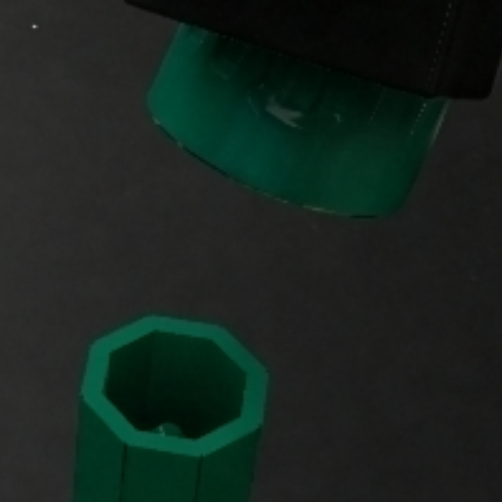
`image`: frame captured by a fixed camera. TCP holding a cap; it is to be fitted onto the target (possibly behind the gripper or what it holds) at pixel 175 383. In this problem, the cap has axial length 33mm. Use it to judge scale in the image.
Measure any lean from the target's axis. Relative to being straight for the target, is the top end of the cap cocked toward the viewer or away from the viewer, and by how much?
Away from the viewer, 22°

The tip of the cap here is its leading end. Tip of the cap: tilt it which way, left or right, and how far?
15° to the right

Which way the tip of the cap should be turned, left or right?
It should be turned to the right.

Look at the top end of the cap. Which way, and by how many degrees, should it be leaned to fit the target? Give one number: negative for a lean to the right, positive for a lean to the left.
+15°

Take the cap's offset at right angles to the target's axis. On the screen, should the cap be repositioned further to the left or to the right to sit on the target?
It should be repositioned further to the left.

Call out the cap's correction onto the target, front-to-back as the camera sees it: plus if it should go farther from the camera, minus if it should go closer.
-4.4 mm

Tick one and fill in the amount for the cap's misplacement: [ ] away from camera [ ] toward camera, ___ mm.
Away from camera, 4.4 mm

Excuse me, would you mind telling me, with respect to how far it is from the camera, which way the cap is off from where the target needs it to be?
Too far from the camera
